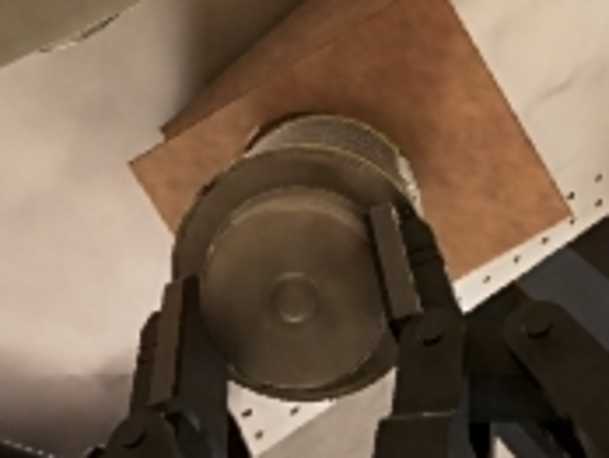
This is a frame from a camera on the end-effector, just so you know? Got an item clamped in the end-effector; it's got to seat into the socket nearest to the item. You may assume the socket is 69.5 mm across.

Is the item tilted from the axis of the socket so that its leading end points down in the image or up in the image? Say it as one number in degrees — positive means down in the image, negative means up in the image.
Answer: 0
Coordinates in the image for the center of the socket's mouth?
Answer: (314, 208)
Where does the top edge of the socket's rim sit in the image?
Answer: (313, 110)
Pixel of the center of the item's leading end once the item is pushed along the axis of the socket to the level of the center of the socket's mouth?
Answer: (328, 204)
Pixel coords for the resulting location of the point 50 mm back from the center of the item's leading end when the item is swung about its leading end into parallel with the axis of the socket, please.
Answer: (311, 246)
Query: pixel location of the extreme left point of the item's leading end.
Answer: (232, 206)
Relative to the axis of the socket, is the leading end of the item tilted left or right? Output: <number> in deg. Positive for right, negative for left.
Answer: -1
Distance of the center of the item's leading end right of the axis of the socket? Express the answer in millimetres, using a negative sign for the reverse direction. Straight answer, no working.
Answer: +5
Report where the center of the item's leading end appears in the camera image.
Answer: (326, 207)
